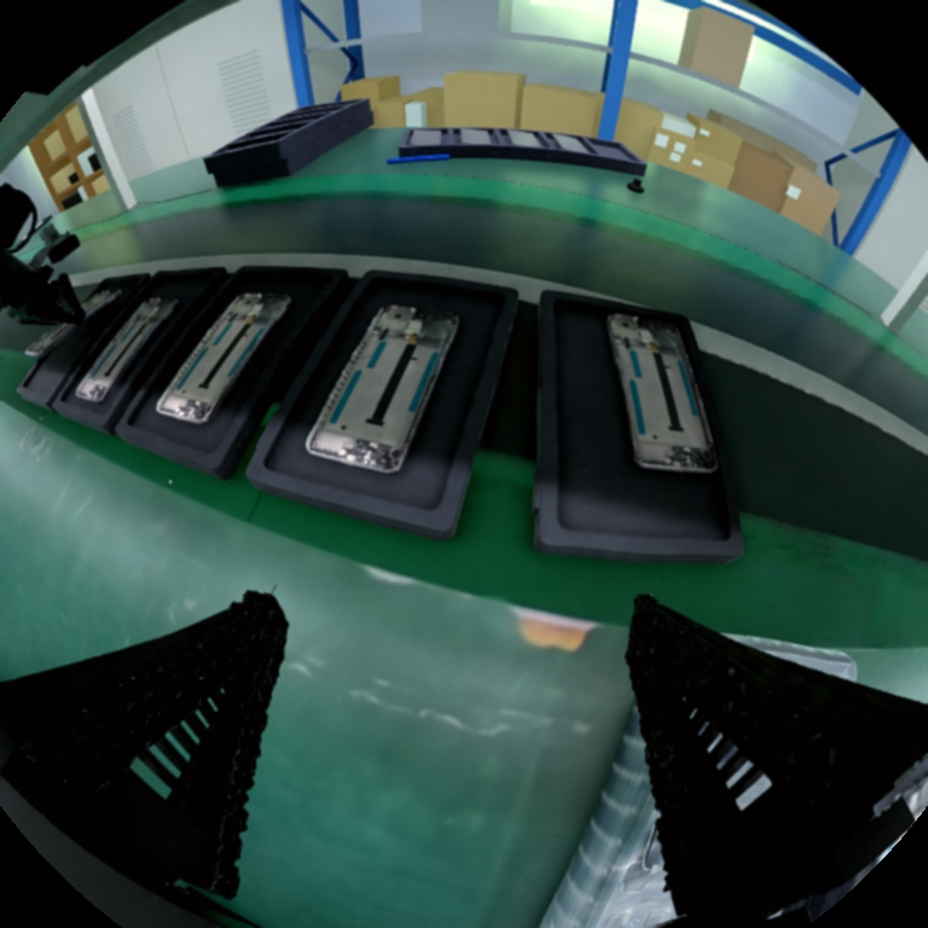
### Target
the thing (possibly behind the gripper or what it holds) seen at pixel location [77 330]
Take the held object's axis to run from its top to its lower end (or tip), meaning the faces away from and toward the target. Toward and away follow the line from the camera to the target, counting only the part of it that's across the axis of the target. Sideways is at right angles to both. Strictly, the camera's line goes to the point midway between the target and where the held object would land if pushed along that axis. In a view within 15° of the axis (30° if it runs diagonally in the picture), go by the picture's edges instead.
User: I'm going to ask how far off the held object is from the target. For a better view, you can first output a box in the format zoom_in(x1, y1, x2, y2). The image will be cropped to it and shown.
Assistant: zoom_in(10, 230, 250, 470)
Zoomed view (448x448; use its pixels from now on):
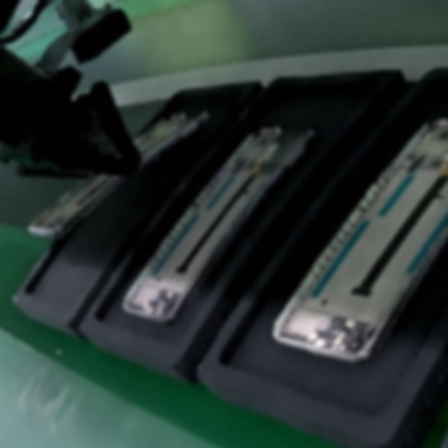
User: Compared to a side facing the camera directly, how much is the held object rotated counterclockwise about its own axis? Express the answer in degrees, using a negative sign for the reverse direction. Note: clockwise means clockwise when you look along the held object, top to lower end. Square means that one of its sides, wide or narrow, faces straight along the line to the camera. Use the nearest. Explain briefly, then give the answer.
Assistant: Across its lower end, its midline runs from [43, 237] to [191, 120]
Square to the camera, that would run from [37, 231] to [203, 122]
So it's rolled about 22° counterclockwise
So: 22
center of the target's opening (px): [125, 188]
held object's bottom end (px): [118, 173]
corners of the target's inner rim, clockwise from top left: [175, 97], [247, 88], [72, 311], [22, 292]
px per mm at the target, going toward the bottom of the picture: 1.2
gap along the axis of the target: 21.9 mm
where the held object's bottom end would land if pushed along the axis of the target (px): [132, 192]
